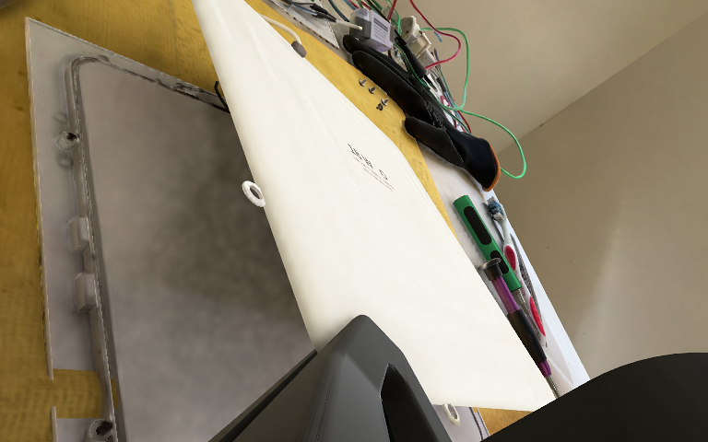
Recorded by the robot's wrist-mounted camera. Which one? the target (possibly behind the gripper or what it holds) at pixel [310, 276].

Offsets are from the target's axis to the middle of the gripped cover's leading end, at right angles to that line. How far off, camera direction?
15.2 mm too far from the camera.

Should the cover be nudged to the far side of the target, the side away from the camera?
No

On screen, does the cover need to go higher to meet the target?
No

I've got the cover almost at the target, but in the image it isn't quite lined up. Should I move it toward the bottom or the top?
bottom

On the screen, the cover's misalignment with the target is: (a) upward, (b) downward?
(a) upward

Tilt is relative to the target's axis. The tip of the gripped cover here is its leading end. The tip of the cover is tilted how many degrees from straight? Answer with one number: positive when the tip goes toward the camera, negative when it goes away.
+12.0°

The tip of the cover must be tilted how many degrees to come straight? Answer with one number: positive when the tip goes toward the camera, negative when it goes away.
-12.0°

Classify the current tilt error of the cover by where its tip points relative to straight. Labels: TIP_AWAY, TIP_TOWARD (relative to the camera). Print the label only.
TIP_TOWARD
